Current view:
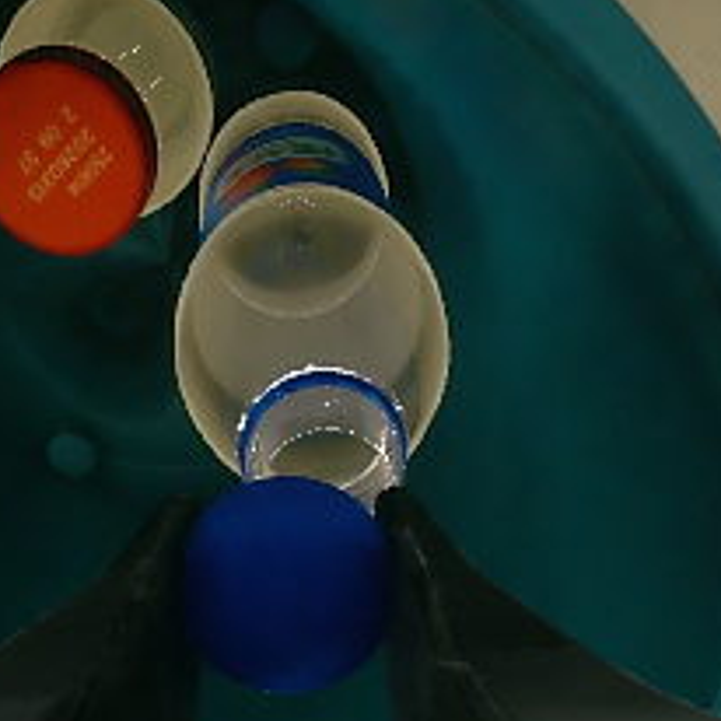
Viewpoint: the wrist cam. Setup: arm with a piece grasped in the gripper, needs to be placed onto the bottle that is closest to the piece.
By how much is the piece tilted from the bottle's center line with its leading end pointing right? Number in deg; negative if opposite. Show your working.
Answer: Leading end at [286, 568]
10 mm back along its center line: [287, 604]
If it were straight, that would be at [288, 607]
The difference has a component of 0.6 px left
At about 7.06 px/mm, that's 0.6 / 7.06 = 0.1 mm
Its rear end leans asin(0.1 / 10) = 1° that way, so its leading end points right
Answer: 1

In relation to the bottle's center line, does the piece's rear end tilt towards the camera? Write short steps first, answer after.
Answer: If it were straight, the piece would be seen about 34° from end-on
It's seen about 31° from end-on
Its rear end leans 34 - 31 = 3° towards the camera, so its leading end points away from the camera
Answer: Yes

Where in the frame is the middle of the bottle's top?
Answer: [326, 490]

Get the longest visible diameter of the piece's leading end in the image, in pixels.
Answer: 202 px

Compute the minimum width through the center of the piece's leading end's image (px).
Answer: 174 px

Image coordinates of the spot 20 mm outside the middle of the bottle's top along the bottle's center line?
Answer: [333, 555]

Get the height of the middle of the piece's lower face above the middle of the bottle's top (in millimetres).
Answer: 23.2 mm

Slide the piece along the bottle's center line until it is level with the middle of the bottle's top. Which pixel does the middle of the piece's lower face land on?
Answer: [284, 491]
